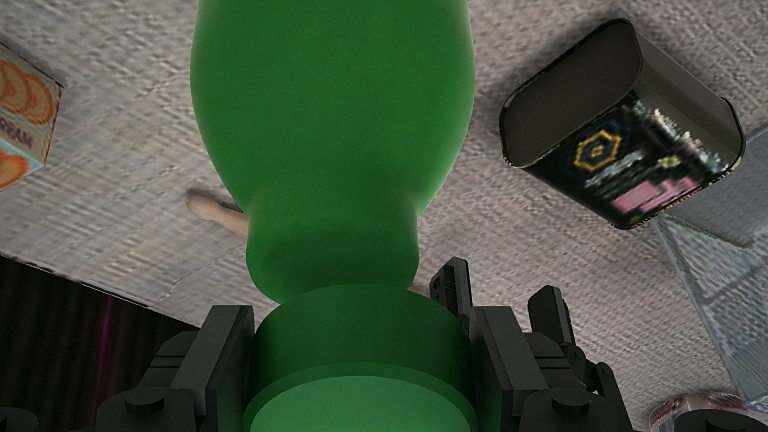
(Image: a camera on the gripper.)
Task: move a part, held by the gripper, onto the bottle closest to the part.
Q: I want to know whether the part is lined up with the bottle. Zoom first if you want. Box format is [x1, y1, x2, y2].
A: [200, 62, 570, 432]
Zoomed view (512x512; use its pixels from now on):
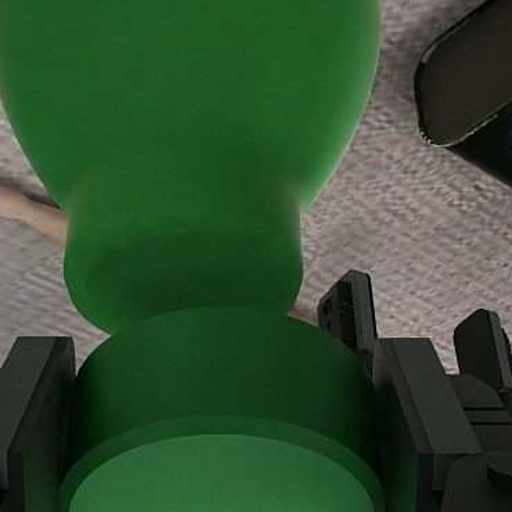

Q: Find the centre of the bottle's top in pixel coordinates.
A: [184, 290]

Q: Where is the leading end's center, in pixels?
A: [224, 407]

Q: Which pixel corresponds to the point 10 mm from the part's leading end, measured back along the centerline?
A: [222, 471]

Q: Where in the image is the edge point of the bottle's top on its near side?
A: [182, 219]

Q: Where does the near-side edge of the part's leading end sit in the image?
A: [226, 306]

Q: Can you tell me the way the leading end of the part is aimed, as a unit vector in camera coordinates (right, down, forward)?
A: [0.00, -0.70, 0.72]

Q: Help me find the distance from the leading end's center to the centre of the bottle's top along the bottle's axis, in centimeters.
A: 1.85

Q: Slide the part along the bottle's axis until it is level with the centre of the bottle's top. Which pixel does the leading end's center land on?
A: [222, 290]

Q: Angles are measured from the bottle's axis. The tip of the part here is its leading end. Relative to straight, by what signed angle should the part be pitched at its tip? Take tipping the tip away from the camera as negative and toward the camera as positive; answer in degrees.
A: +8.7°

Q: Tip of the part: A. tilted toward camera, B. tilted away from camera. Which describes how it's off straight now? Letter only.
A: B

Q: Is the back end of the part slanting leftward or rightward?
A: It slants leftward.

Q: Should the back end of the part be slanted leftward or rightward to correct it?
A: It should be slanted rightward.

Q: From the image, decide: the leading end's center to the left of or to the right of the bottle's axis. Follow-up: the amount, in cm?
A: 0.54 cm right
